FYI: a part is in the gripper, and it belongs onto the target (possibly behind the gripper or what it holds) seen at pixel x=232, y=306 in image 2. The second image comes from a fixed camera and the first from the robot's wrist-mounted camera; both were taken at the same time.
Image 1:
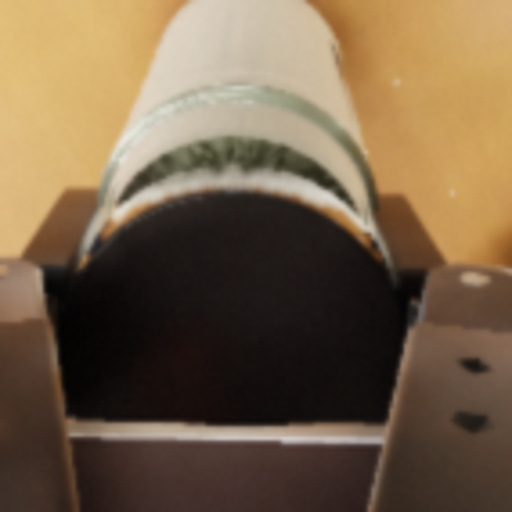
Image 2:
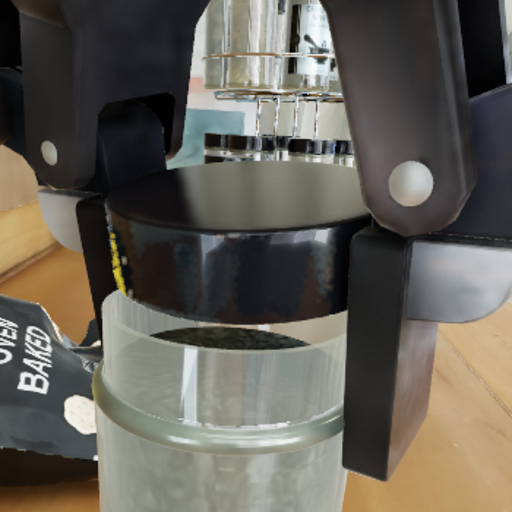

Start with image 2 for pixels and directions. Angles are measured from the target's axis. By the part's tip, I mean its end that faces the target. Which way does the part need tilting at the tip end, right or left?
Left
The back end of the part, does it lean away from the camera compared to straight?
No
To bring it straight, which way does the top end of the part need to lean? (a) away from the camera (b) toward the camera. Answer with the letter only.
a
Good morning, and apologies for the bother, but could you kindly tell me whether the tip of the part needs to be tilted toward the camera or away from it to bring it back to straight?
Toward
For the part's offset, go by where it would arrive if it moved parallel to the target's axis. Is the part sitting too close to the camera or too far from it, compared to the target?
Too far
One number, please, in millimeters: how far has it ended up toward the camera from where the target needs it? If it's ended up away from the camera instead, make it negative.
-6 mm
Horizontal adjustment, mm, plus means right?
-3 mm
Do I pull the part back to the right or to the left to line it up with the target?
left
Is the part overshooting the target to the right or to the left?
right
